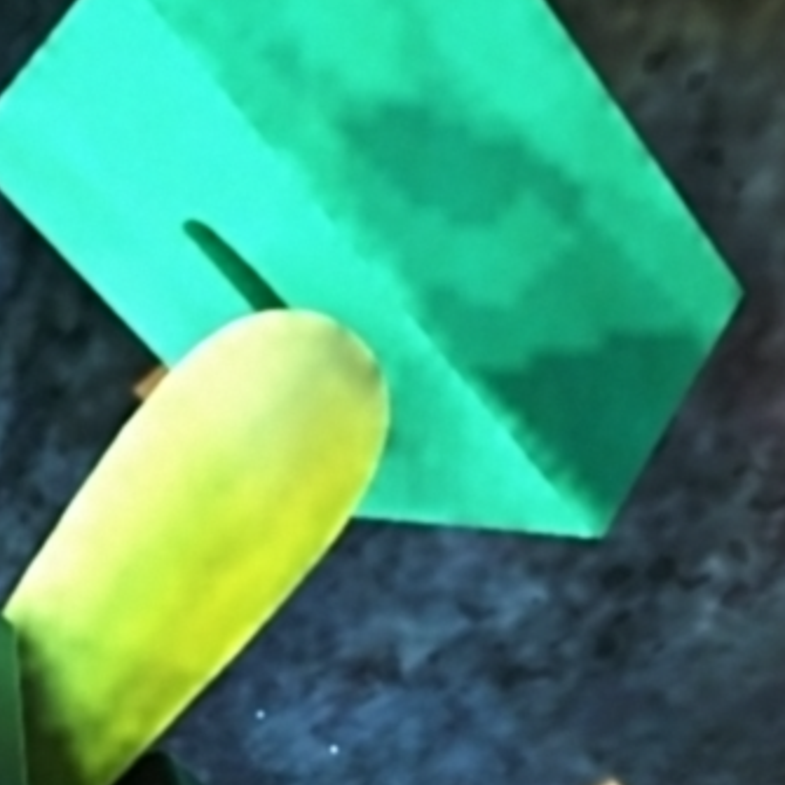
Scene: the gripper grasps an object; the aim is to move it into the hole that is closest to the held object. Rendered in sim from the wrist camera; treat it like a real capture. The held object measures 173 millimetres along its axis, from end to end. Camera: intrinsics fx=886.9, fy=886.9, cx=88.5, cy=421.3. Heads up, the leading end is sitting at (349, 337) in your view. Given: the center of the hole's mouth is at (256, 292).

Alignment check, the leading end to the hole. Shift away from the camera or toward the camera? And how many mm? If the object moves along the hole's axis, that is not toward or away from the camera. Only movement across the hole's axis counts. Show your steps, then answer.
Leading end at (349, 337), hole at (256, 292)
Gap along the axis ≈ 8.1 mm
Pushed straight in, it lands at (394, 277)
Its miss has a component of 92.7 px toward the camera
Scale that way ≈ 5.36 px/mm
Offset = 92.7 / 5.36 = 17.3 mm
Answer: away, 17.3 mm
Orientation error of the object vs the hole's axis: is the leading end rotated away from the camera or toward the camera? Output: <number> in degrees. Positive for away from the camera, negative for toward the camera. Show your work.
If it were straight, the object would be seen about 59° from end-on
It's seen about 67° from end-on
Its back end leans 67 - 59 = 8° away from the camera, so its leading end points toward the camera
Answer: -8
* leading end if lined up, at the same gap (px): (215, 341)
